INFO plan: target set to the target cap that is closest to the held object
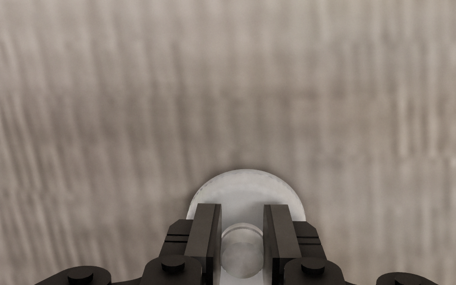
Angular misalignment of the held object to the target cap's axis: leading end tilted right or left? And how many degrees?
1 degree left
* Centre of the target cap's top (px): [245, 242]
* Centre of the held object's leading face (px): [242, 243]
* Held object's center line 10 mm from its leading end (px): [242, 260]
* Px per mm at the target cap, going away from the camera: 2.9
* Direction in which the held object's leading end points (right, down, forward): [0.04, -0.30, 0.95]
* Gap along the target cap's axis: 1.2 mm
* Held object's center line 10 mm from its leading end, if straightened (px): [241, 261]
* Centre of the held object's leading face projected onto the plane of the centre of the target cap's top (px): [242, 241]
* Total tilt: 2 degrees
